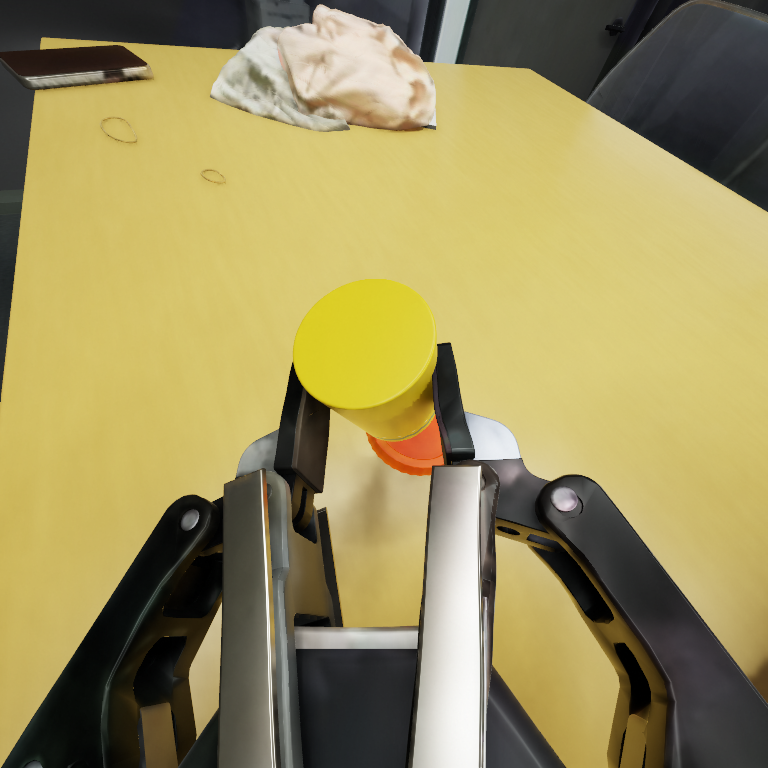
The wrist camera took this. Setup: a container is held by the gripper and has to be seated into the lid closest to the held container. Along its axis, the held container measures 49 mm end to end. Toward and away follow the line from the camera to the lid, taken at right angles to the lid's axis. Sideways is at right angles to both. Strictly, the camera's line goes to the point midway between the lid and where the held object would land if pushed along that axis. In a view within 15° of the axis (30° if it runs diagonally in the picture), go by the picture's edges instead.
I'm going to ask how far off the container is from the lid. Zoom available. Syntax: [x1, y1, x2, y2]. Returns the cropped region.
[230, 240, 530, 540]
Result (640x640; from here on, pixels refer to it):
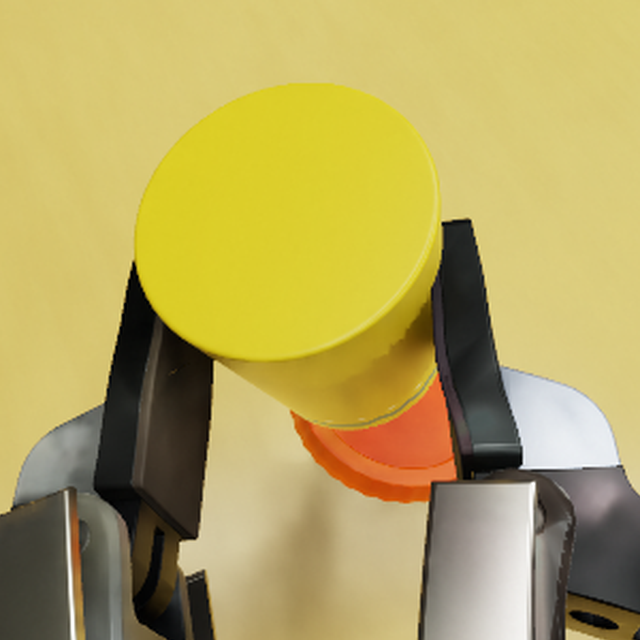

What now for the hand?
Swing the container's tail end 15.9 deg right and 19.2 deg away from the camera, pivoting on its leading end. Shift the container 12.6 mm right and 12.7 mm away from the camera. Then push it straight in.

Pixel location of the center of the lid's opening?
(401, 385)

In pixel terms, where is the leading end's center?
(353, 340)

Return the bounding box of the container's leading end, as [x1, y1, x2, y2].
[265, 258, 446, 431]

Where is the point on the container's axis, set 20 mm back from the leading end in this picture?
(329, 298)

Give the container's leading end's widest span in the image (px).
184 px

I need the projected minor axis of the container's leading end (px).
168 px

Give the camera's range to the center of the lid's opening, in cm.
17.5 cm

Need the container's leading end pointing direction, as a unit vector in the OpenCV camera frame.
[0.23, 0.39, 0.89]

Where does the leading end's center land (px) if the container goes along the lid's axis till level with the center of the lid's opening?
(330, 410)

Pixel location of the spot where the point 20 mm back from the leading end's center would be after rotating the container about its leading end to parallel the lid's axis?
(374, 276)
